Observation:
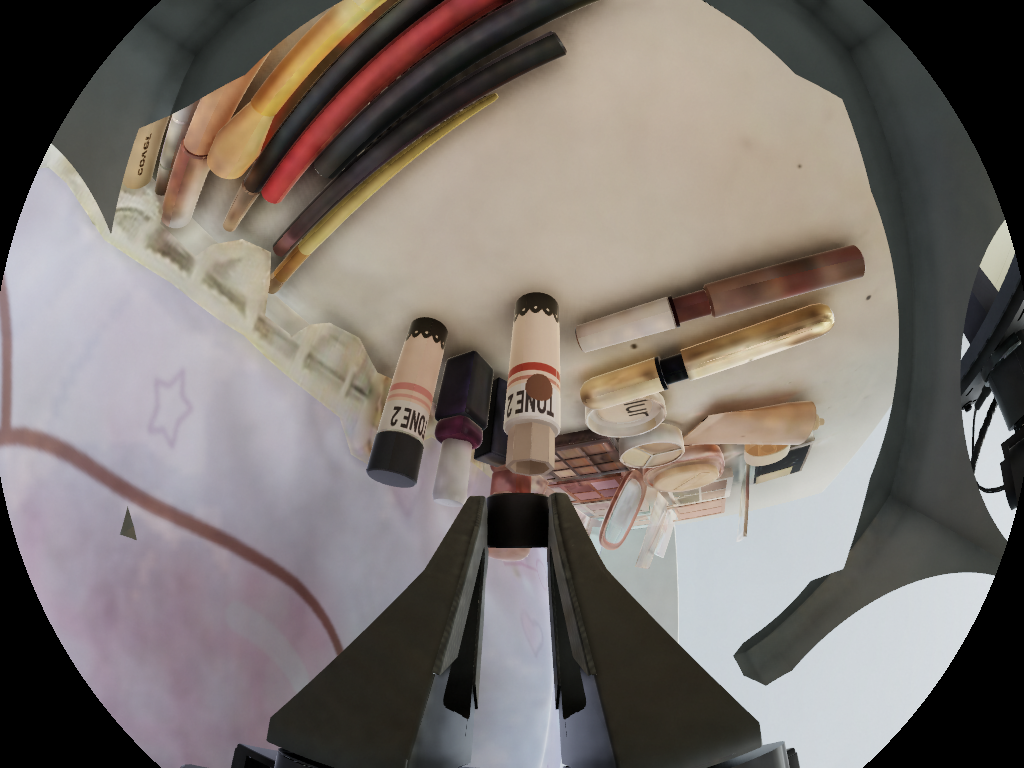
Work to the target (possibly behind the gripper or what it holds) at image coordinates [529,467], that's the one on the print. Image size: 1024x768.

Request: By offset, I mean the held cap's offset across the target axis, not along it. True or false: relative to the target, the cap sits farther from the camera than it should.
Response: True
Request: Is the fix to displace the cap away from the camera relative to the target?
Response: No
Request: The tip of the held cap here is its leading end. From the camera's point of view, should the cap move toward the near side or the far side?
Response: Toward the near side.
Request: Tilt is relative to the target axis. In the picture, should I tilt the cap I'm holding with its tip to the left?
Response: No
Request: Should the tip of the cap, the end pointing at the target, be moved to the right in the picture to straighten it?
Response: Yes
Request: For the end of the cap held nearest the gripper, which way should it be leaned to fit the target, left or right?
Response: left
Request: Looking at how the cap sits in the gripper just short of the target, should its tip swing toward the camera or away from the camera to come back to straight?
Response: Its tip should swing 9° away from the camera.
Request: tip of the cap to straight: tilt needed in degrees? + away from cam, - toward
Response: +9°
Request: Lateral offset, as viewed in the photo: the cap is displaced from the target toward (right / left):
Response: Left
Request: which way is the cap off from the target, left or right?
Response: left
